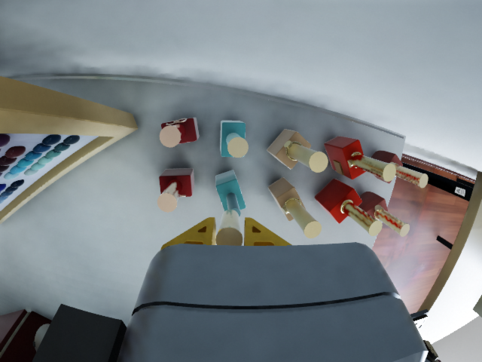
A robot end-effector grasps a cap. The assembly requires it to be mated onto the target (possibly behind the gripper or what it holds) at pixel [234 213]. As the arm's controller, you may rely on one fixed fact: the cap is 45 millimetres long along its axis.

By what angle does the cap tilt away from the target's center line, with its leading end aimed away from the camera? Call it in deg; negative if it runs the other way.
9

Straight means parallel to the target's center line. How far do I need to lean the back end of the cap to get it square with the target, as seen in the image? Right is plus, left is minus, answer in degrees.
3°

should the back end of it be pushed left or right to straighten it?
right

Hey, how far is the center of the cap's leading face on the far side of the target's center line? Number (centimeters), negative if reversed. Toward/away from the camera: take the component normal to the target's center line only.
-0.30
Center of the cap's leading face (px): (230, 217)
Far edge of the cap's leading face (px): (231, 225)
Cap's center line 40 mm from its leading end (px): (229, 237)
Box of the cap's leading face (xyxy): [221, 209, 239, 225]
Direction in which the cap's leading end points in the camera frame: [-0.03, -0.12, 0.99]
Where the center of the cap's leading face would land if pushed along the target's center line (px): (229, 211)
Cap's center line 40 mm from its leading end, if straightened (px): (235, 246)
